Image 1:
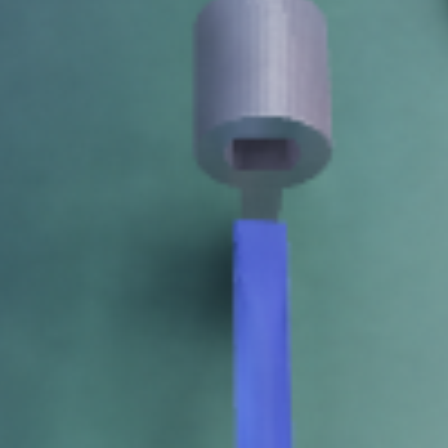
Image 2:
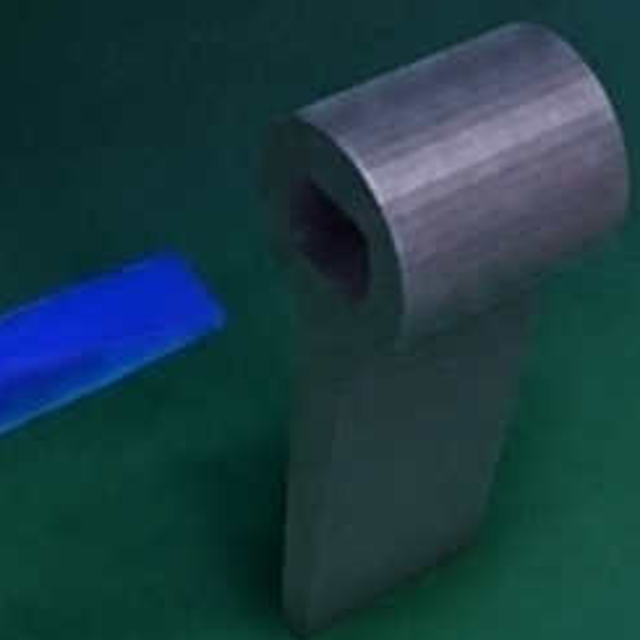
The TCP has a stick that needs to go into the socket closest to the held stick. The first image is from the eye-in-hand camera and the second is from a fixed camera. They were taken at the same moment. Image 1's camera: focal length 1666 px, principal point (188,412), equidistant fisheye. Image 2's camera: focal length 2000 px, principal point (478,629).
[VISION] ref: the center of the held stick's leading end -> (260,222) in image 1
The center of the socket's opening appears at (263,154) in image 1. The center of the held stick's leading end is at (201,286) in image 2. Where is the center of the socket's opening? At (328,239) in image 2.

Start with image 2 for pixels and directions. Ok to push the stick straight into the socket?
Yes. It's lined up and straight, so guide it straight in.
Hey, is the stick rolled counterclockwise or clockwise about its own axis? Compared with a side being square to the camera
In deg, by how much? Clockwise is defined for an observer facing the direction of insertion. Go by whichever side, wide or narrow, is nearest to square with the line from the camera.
counterclockwise, 33°
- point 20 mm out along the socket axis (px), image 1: (265,261)
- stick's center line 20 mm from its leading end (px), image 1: (262,335)
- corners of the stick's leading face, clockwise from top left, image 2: (174,248), (228,315), (227,324), (173,257)
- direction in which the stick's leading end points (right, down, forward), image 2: [0.78, -0.44, 0.45]
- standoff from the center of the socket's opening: 13.1 mm
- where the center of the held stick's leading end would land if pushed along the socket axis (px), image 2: (324,231)
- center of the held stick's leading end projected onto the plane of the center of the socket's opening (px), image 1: (259,152)
